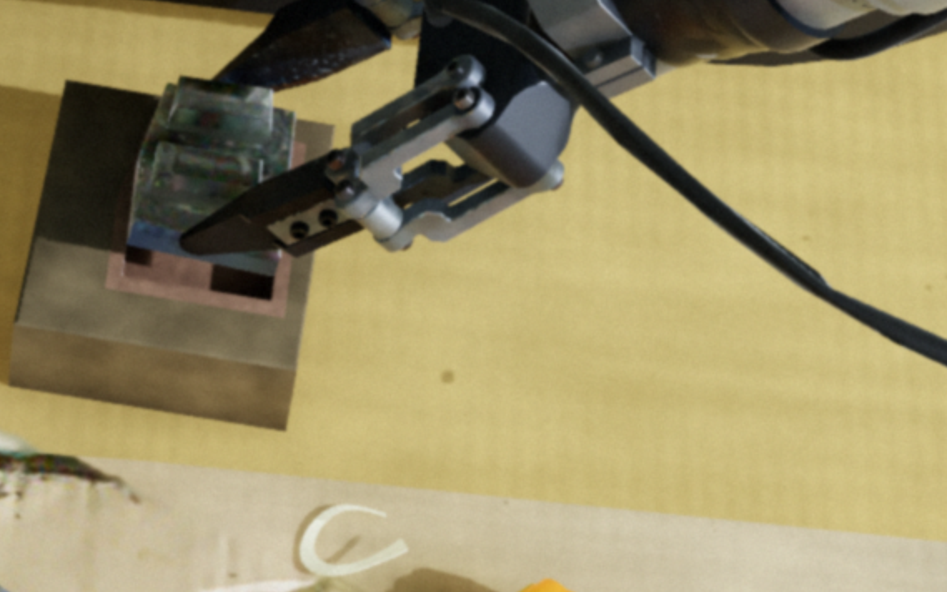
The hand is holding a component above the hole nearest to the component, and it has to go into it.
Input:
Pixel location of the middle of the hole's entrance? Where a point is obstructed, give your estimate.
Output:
(207, 213)
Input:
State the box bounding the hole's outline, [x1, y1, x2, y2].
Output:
[121, 131, 290, 299]
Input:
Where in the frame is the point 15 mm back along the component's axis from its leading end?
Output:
(219, 156)
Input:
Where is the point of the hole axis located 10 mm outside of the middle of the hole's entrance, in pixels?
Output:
(210, 192)
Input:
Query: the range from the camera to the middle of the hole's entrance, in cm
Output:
116.5 cm
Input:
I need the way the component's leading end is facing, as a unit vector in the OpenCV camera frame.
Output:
[-0.26, 0.57, 0.78]
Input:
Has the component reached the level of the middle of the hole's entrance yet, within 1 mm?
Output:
no
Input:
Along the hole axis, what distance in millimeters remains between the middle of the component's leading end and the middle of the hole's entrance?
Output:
12.0 mm
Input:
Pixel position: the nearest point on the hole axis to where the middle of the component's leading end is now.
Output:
(210, 188)
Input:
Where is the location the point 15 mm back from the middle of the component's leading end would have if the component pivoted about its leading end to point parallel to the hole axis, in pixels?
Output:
(214, 155)
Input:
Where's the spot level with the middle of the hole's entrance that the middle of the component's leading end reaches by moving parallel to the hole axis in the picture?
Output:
(205, 214)
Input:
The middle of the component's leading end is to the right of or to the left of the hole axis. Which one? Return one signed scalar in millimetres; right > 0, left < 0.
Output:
-0.3
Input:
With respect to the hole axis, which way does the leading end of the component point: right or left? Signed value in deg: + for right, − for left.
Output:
-6
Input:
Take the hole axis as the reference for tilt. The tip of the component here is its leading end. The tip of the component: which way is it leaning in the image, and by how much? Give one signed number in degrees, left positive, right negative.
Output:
6°
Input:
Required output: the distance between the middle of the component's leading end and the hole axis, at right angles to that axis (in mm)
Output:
0.4 mm
